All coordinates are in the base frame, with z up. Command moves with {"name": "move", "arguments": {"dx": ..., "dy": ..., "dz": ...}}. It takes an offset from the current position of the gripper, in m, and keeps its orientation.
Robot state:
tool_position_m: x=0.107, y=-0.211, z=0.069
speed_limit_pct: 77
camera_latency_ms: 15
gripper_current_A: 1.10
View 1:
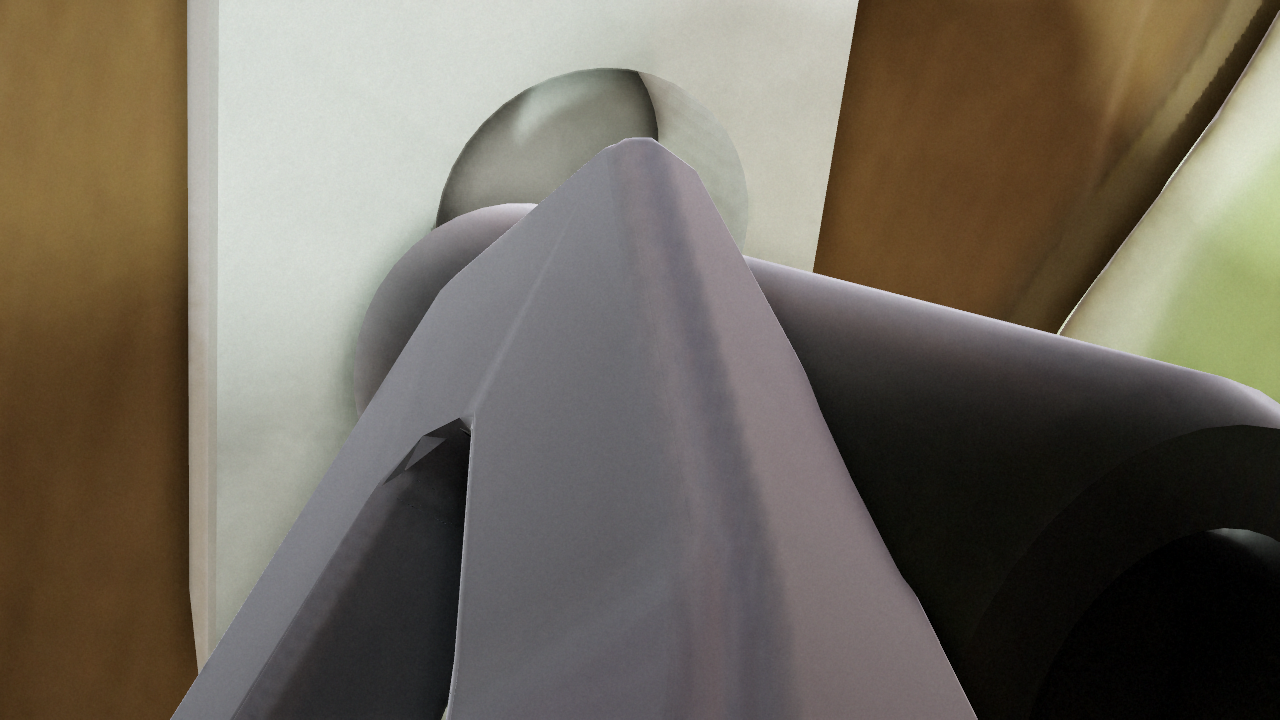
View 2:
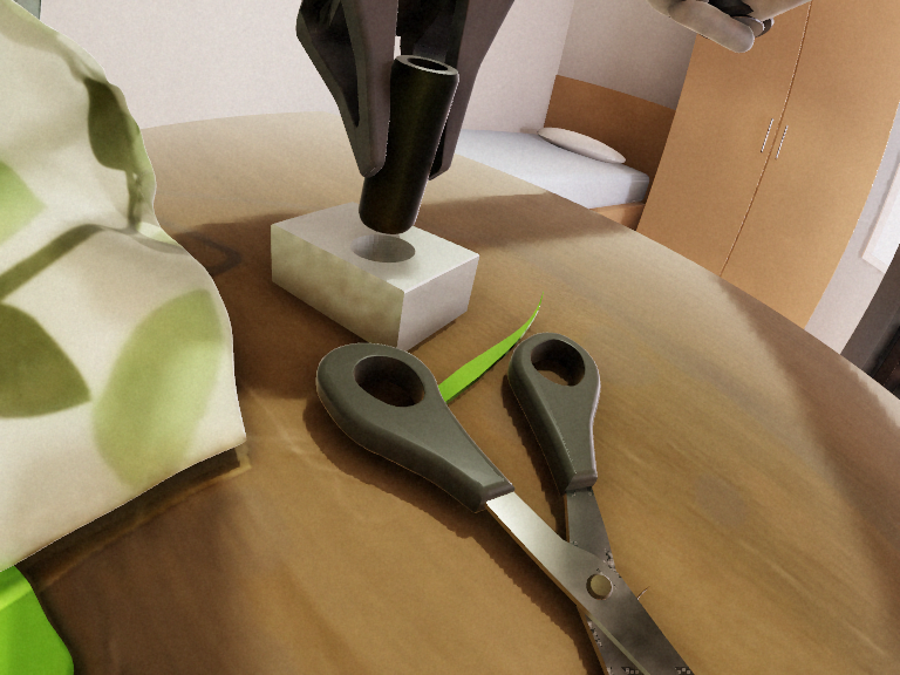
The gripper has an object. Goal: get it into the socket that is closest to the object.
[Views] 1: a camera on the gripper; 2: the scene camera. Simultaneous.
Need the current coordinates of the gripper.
x=0.107, y=-0.211, z=0.069
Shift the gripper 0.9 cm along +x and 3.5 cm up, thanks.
{"name": "move", "arguments": {"dx": 0.009, "dy": 0.000, "dz": 0.035}}
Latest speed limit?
77%
